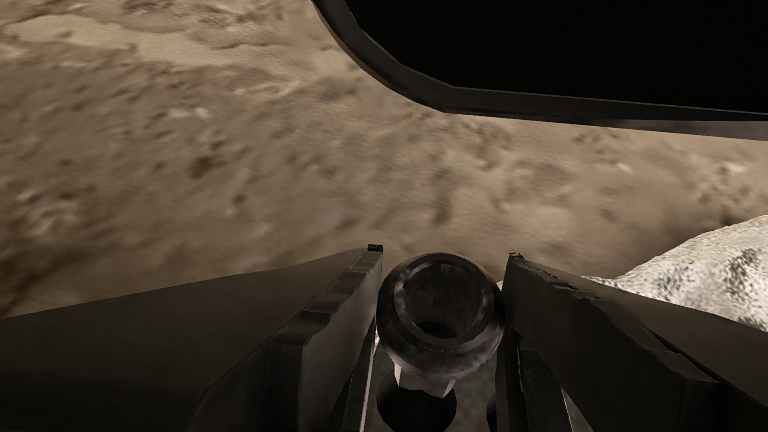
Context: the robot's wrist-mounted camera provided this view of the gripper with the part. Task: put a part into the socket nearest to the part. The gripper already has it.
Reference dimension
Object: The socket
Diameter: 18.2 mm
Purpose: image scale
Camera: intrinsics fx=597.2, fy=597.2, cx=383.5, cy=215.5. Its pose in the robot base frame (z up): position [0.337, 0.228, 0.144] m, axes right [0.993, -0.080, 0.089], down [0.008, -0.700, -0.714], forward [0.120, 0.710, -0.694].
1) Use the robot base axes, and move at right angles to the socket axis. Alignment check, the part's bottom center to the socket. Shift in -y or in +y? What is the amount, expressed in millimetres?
+y, 2.6 mm
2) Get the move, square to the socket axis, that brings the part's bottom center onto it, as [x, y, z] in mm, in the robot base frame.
[0.7, 2.6, 0.0]
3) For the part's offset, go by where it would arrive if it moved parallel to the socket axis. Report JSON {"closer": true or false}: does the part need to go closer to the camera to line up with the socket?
{"closer": false}
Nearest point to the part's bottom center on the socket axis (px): [430, 344]
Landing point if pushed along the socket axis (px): [414, 410]
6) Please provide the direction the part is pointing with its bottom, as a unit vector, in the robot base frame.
[0.08, 0.24, -0.97]
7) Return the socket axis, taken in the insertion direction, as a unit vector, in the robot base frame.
[0.00, 0.00, -1.00]
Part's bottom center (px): [428, 355]
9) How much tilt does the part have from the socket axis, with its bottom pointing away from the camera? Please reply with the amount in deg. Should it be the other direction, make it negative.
15
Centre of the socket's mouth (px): [416, 400]
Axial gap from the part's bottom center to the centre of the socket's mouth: 22.4 mm
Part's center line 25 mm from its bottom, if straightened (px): [449, 274]
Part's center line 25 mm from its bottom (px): [441, 305]
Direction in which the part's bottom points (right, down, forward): [-0.02, 0.53, 0.85]
